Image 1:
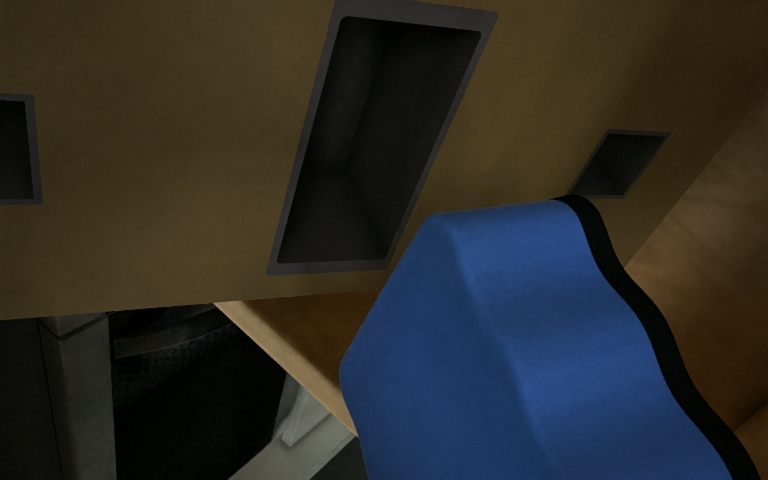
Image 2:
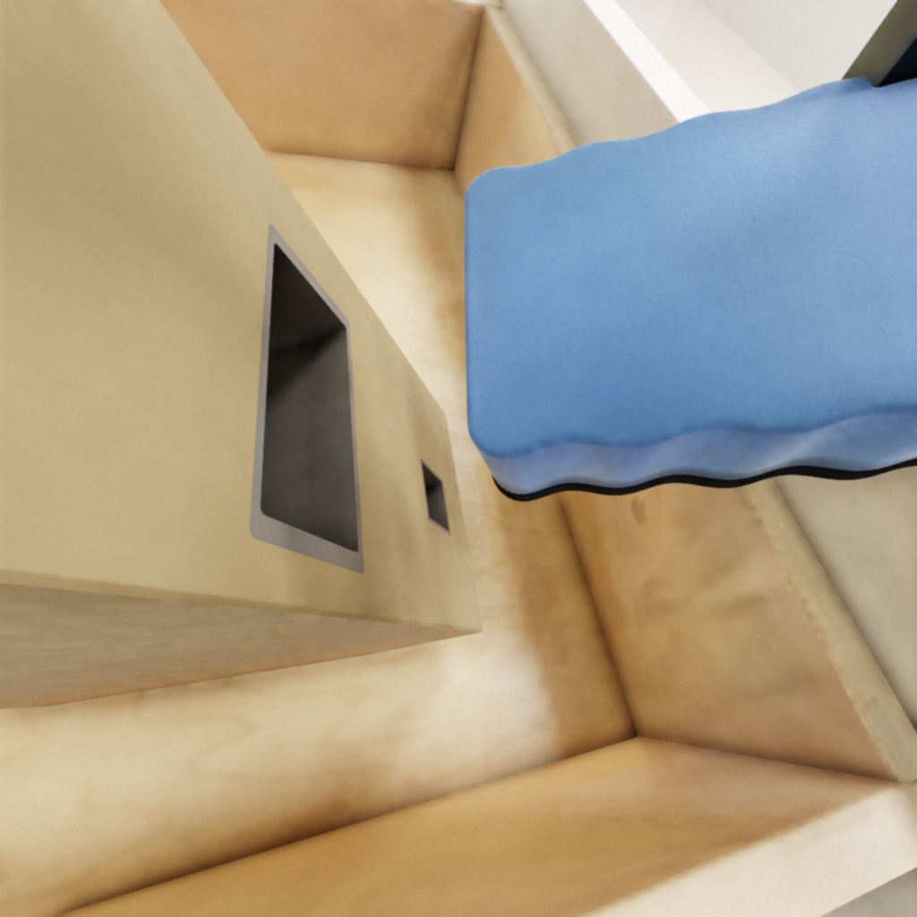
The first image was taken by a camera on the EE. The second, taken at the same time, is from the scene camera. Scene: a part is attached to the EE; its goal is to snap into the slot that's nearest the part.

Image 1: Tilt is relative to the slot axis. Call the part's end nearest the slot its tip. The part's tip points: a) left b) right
b

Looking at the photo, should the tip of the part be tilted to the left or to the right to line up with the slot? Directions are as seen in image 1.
To the left.

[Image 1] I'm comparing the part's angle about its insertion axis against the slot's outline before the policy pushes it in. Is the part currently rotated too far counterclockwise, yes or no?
Yes.

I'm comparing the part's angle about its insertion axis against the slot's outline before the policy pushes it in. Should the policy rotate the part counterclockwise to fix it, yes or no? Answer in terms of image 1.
No.

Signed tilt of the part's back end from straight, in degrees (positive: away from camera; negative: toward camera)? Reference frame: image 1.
+10°

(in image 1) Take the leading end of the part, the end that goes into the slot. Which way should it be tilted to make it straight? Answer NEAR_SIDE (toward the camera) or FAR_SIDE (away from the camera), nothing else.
FAR_SIDE

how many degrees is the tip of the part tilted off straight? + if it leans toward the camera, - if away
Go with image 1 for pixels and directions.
+10°
